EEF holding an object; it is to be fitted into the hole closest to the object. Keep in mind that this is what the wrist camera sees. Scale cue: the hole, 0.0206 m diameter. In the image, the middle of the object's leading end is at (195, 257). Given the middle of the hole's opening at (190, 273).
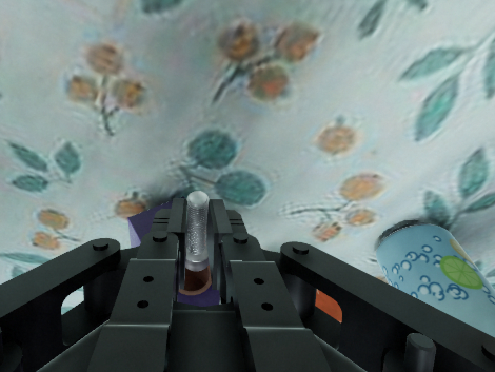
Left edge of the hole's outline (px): (172, 272)
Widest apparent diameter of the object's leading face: 31 px
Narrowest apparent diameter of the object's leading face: 29 px
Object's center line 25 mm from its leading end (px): (196, 230)
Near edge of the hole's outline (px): (189, 291)
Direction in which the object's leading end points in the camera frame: [-0.01, 0.76, 0.65]
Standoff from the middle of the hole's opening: 14.4 mm
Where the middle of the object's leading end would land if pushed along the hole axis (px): (194, 273)
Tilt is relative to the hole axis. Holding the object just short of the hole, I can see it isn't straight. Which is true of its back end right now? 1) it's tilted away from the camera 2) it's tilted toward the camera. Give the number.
2
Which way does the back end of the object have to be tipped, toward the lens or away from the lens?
Away from the lens
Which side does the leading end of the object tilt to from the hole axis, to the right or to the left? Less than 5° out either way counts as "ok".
ok
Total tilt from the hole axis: 7°
